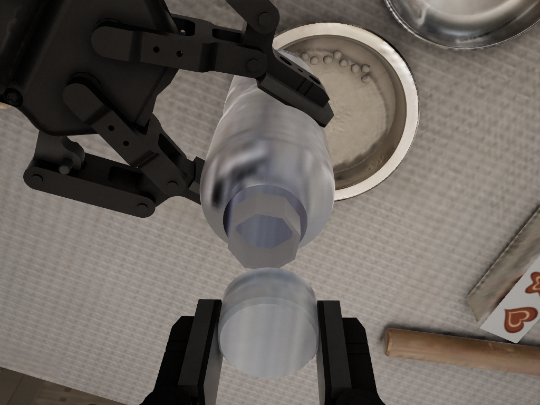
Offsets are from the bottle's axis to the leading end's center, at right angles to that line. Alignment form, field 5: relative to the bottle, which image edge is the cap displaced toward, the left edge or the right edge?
Right edge
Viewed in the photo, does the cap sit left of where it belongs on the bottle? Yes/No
No
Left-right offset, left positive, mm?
-3 mm
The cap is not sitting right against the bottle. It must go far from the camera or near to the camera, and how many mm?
Near to the camera, by 12 mm.
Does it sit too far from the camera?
Yes.
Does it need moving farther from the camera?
No.
